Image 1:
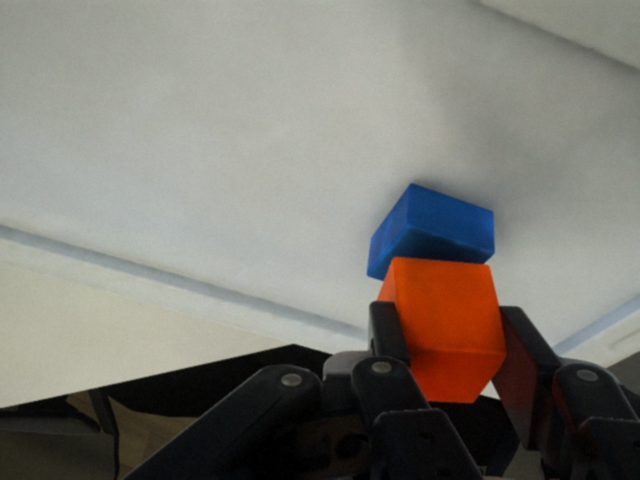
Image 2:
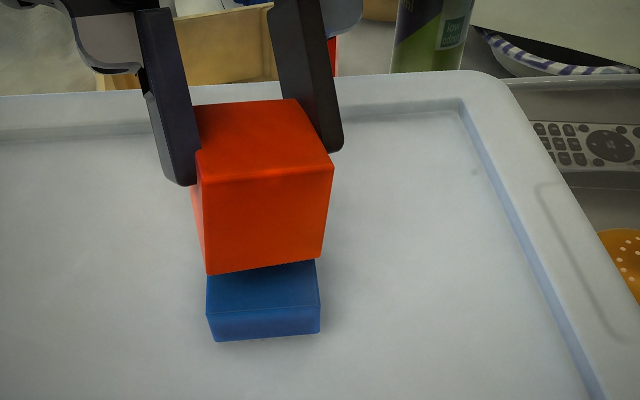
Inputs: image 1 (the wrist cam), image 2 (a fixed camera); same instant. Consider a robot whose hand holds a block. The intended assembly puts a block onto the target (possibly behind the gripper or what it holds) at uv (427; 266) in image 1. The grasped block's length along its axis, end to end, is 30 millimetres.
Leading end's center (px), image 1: (427, 289)
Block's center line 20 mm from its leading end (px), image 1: (436, 346)
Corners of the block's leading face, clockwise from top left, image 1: (392, 254), (490, 263), (458, 319), (370, 312)
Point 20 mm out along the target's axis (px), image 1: (425, 322)
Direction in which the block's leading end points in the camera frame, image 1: [-0.01, -0.76, 0.65]
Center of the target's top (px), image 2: (260, 258)
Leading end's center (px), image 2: (253, 227)
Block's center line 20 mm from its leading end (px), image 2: (255, 167)
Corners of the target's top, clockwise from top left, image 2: (207, 216), (308, 208), (321, 305), (204, 316)
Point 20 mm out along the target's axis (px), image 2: (255, 212)
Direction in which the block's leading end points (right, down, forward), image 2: [-0.11, 0.75, 0.65]
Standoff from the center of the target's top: 10 mm
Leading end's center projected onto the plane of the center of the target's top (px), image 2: (256, 249)
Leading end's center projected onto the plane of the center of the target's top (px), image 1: (428, 261)
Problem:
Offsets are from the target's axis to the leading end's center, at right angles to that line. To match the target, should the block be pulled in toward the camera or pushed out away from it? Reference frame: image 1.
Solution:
Pushed out
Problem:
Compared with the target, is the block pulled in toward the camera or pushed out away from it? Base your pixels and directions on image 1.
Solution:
Pulled in
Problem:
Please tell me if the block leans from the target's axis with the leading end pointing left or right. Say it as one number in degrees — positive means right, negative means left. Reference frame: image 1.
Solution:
-8.9
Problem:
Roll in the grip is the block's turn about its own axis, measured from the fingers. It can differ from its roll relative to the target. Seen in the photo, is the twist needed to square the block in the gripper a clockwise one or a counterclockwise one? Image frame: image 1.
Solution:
It's a counterclockwise twist.
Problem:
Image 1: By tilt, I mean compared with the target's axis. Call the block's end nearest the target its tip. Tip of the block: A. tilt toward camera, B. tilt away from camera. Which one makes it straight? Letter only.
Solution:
A
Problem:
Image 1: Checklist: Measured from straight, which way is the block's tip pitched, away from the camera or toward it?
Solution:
The tip is pitched 3.9° away from the camera.
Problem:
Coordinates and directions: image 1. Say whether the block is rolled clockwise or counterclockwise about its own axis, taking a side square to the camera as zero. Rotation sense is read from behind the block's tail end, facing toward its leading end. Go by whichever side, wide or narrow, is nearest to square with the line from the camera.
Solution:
Clockwise
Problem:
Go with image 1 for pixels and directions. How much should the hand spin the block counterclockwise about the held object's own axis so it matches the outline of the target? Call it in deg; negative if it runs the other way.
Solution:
-10.8
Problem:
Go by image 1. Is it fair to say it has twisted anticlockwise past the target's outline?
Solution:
Yes
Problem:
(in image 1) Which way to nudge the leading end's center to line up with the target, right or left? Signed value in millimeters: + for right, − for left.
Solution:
0
